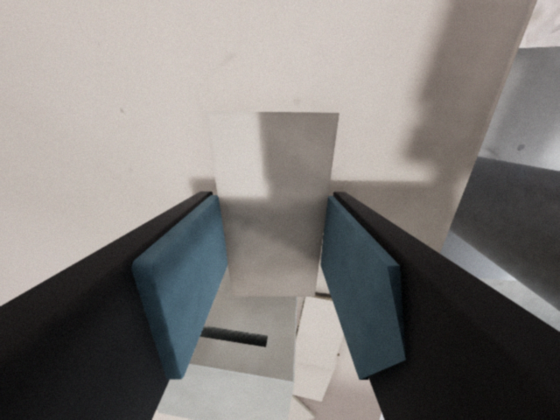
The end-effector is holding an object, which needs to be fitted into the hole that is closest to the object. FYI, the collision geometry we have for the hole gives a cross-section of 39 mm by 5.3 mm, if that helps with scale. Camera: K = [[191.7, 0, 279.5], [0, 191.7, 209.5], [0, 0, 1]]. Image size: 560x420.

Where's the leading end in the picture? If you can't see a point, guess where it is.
(273, 294)

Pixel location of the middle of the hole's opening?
(226, 334)

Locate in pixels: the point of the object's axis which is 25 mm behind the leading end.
(273, 249)

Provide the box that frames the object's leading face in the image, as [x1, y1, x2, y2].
[232, 292, 314, 296]

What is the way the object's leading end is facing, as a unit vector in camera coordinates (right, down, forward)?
[-0.01, 0.89, 0.45]

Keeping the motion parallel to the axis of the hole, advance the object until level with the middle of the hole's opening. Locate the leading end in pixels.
(271, 329)

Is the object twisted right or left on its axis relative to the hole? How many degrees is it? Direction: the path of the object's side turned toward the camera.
7.0 degrees right

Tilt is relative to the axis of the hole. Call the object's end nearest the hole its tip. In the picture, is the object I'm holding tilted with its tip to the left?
No

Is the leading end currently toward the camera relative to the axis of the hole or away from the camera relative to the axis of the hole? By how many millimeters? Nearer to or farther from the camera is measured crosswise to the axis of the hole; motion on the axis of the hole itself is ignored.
0.5 mm away

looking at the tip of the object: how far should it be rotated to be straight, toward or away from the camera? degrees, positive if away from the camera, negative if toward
-2.0°
